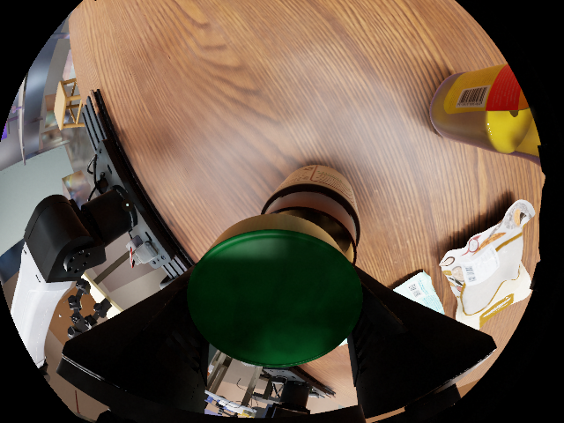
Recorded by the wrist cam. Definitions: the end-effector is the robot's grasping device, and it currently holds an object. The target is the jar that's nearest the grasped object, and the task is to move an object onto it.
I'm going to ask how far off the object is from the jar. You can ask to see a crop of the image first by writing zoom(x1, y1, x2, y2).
zoom(180, 120, 460, 400)
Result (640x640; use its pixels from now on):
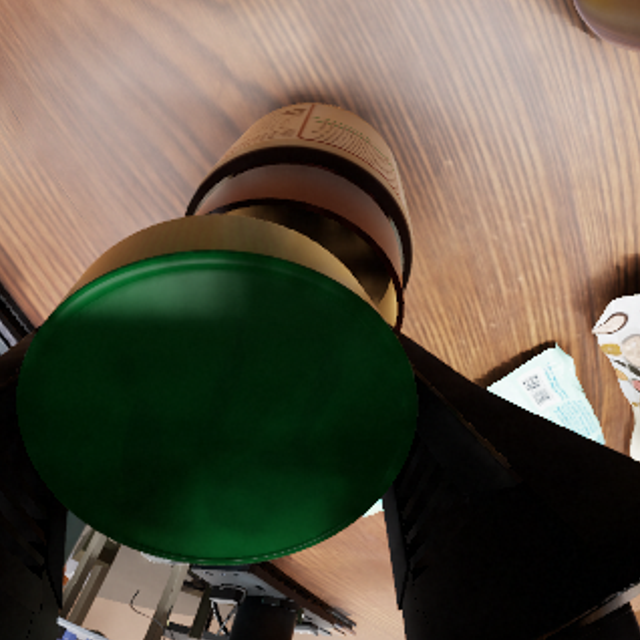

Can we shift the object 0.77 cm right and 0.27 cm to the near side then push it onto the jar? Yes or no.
No. Tilt the object's back end 11° left and 19° to the far side, pivoting on its leading end. Then make that move, and slide it straight on.
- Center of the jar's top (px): (278, 312)
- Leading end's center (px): (217, 378)
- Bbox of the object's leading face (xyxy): [56, 214, 380, 492]
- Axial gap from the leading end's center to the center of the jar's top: 2.32 cm
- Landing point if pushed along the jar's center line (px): (244, 310)
